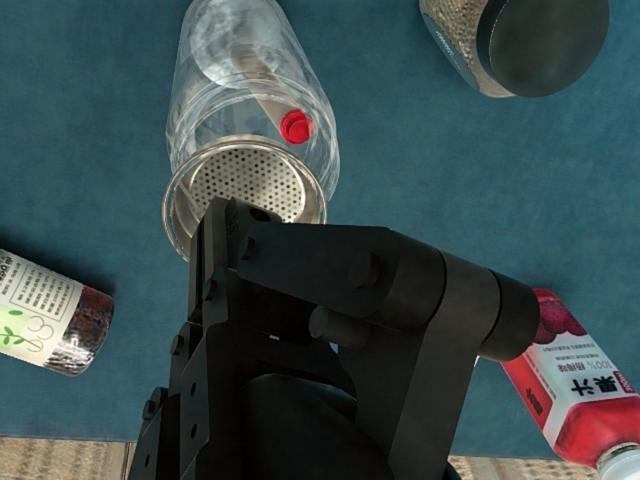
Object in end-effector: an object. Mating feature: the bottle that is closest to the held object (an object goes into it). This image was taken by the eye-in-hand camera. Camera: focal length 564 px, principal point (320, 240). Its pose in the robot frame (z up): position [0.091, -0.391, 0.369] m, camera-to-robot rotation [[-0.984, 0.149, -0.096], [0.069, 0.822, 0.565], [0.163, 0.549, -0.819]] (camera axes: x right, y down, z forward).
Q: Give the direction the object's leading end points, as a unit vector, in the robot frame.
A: [-0.06, 0.04, -1.00]
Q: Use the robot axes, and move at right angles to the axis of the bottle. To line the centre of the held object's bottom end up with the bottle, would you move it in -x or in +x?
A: -x
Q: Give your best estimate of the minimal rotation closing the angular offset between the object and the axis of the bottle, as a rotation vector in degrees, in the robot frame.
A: [-2, -3, 0]
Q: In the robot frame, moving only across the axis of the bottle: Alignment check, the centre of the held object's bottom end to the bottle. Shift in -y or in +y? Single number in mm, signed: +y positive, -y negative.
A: -0.5
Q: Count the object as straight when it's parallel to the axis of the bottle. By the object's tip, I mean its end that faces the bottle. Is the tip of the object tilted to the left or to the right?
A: The tip is tilted to the right.
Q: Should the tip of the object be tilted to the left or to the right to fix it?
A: The tip should be tilted to the left.
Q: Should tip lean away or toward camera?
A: toward
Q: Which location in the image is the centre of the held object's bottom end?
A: (246, 197)
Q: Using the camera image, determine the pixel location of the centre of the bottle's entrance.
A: (258, 172)
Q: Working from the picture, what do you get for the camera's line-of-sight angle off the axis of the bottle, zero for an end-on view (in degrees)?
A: 27°
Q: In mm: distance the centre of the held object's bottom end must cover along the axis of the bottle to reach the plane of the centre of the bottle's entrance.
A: 15.8 mm
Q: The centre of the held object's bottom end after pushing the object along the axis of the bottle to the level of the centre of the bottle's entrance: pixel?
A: (243, 176)
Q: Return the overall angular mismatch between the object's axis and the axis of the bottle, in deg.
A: 4°
